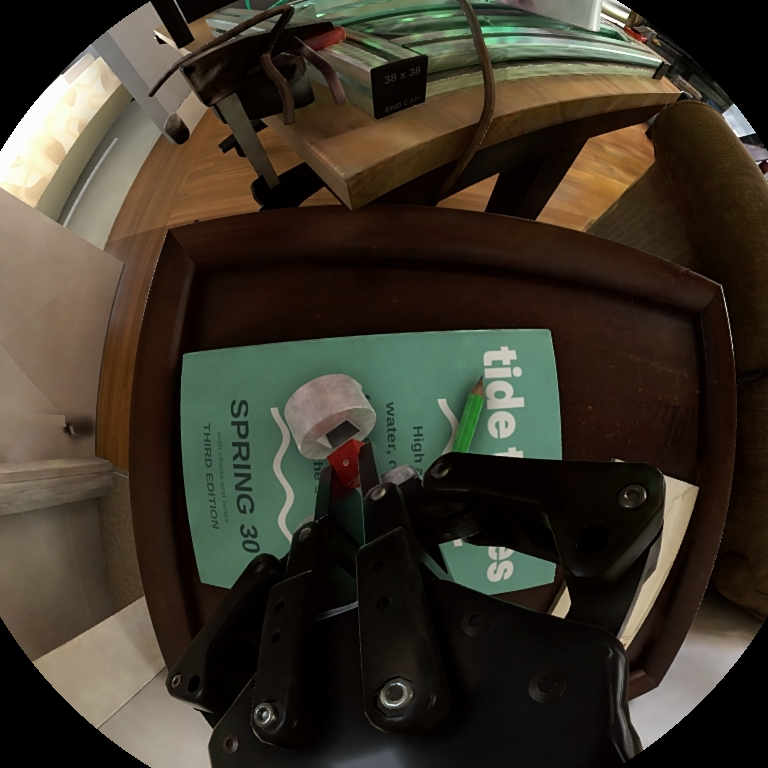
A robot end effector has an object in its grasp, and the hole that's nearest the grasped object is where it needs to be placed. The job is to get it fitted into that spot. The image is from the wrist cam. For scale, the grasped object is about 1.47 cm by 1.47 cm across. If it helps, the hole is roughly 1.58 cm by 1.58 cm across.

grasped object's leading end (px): [348, 450]
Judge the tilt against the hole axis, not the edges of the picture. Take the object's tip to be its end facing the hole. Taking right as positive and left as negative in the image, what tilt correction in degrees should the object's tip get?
-3°
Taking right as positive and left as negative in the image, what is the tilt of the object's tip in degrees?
3°
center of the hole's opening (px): [339, 435]
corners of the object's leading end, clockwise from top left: [325, 456], [351, 437], [369, 443], [344, 461]
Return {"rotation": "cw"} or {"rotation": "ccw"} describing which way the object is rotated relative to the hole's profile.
{"rotation": "ccw"}
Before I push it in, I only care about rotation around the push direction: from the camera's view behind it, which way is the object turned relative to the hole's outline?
Counterclockwise
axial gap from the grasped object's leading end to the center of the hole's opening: 7.2 mm
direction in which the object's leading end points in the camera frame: [-0.44, -0.73, 0.53]
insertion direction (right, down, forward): [-0.49, -0.70, 0.51]
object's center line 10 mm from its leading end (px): [357, 469]
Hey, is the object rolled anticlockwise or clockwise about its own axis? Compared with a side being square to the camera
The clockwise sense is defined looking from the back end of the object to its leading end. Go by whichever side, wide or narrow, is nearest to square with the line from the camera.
anticlockwise
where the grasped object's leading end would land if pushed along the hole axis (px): [340, 437]
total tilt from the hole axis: 3°
